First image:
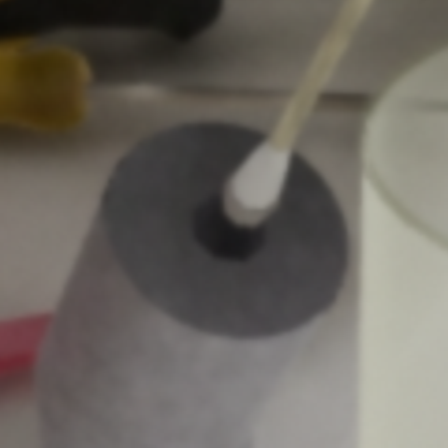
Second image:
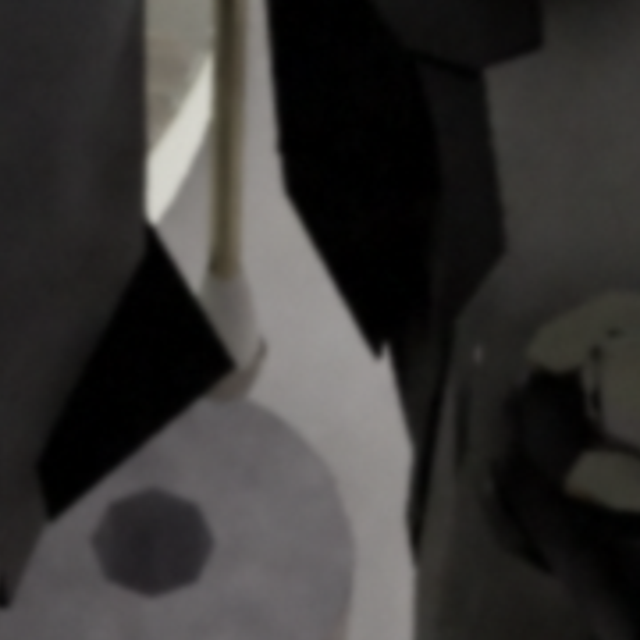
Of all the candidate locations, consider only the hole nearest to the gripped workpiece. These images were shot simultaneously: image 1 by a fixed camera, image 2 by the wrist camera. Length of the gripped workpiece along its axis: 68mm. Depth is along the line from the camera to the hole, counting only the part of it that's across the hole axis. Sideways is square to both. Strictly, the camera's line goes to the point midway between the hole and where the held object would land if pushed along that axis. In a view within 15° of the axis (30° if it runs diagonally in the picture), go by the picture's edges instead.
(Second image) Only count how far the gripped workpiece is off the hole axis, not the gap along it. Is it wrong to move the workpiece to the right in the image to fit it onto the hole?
Yes
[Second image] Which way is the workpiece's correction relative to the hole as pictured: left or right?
Left
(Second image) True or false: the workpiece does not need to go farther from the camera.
True
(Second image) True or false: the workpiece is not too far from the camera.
False
